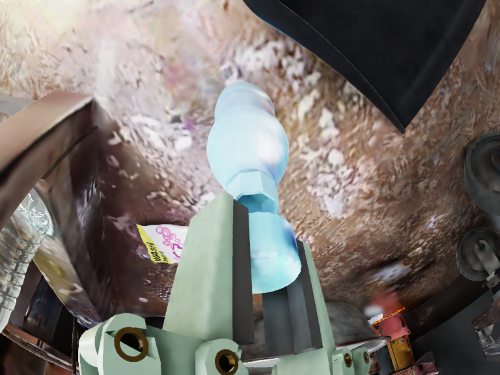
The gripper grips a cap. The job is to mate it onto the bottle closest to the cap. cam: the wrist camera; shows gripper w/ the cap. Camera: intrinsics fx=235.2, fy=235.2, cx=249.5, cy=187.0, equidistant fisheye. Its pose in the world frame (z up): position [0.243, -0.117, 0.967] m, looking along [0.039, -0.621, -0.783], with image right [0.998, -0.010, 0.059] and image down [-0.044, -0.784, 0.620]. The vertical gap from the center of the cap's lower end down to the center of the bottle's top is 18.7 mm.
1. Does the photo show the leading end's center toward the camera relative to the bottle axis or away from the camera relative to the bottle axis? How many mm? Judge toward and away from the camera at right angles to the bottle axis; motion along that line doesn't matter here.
toward, 3 mm
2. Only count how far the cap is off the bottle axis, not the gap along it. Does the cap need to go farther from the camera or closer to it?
Farther from the camera, by 3 mm.
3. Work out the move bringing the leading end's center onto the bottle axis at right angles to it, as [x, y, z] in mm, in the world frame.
[0.2, -2.8, 0.0]
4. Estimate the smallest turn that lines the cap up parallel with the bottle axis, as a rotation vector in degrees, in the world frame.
[-1, 0, 0]
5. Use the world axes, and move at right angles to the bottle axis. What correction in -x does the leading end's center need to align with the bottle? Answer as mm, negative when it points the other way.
0
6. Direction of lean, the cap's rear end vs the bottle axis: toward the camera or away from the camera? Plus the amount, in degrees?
away, 1°
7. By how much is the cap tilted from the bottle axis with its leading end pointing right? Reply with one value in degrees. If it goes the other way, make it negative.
0
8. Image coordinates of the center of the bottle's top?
(254, 211)
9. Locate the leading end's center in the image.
(256, 237)
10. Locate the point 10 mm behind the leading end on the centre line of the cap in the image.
(258, 256)
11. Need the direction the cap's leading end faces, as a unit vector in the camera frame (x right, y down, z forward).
[-0.06, -0.64, 0.77]
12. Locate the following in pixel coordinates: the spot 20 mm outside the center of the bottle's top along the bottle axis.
(257, 243)
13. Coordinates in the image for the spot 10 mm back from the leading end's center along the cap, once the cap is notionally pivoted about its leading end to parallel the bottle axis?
(258, 256)
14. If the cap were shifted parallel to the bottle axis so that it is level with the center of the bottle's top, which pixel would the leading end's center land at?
(253, 207)
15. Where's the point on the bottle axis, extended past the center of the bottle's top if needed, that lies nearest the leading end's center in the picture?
(257, 241)
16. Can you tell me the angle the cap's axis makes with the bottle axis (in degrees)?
1°
